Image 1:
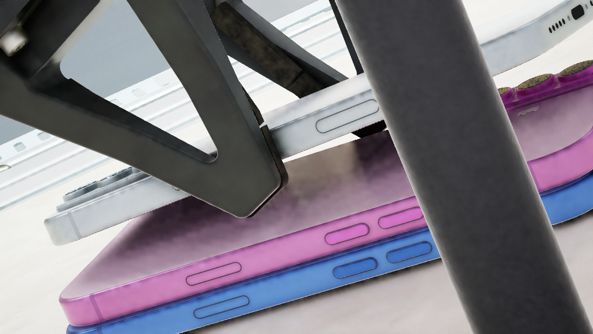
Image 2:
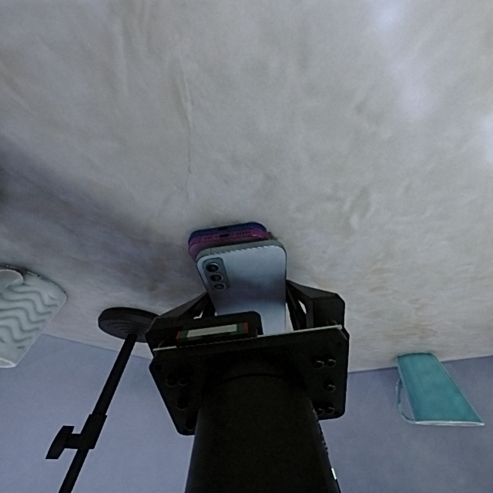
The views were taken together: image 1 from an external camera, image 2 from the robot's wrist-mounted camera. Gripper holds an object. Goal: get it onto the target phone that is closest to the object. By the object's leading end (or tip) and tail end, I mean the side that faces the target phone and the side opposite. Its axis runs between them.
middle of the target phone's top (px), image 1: (339, 178)
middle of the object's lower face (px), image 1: (329, 129)
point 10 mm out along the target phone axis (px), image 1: (324, 143)
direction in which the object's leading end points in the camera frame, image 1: [0.40, 0.91, 0.08]
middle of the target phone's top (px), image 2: (244, 288)
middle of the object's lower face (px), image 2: (249, 297)
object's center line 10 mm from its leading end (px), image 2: (250, 306)
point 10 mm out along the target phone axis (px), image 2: (243, 296)
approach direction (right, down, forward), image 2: [0.04, -0.72, 0.69]
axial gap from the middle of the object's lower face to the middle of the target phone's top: 12 mm
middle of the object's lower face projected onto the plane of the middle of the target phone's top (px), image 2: (249, 287)
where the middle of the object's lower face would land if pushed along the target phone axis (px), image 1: (346, 170)

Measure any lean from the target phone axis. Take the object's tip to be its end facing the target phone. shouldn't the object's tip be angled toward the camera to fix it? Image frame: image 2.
yes

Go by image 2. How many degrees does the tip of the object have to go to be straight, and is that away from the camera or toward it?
6°, toward the camera

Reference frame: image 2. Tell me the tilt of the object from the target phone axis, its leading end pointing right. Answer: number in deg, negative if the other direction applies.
-6

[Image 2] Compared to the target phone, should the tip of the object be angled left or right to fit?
Right.

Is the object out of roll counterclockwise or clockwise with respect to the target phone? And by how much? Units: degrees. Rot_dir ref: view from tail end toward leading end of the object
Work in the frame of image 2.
6 degrees clockwise

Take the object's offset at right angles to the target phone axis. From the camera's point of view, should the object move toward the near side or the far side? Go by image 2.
Toward the far side.

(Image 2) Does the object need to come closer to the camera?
No.
